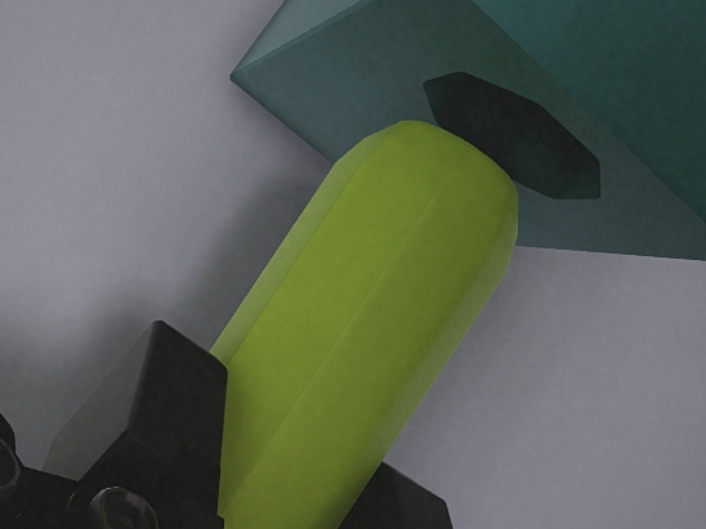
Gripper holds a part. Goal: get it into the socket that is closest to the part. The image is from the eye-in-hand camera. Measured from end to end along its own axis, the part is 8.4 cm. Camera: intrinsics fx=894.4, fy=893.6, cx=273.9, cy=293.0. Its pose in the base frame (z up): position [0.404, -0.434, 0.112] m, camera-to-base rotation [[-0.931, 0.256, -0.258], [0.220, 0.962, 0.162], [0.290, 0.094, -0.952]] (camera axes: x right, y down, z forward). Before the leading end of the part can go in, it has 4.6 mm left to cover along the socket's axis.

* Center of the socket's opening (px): [510, 139]
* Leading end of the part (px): [458, 158]
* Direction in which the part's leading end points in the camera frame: [0.55, -0.83, 0.03]
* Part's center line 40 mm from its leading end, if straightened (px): [225, 494]
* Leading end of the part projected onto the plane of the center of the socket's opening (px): [484, 121]
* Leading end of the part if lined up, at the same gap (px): [484, 176]
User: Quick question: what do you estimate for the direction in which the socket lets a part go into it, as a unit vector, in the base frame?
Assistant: [-0.77, -0.64, 0.00]
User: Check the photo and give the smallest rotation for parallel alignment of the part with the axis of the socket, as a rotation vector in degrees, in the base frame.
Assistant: [2, -2, -3]
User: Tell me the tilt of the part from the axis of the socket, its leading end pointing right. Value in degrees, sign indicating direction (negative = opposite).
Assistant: -1.2
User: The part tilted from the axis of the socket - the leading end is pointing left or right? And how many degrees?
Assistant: Left, 1.2°
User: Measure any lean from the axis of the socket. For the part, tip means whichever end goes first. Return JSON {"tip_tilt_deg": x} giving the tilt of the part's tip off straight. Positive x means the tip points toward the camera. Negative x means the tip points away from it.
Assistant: {"tip_tilt_deg": 3.9}
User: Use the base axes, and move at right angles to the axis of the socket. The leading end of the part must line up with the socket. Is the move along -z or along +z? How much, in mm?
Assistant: +z, 0.9 mm
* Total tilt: 4.1°
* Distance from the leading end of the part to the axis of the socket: 3.2 mm
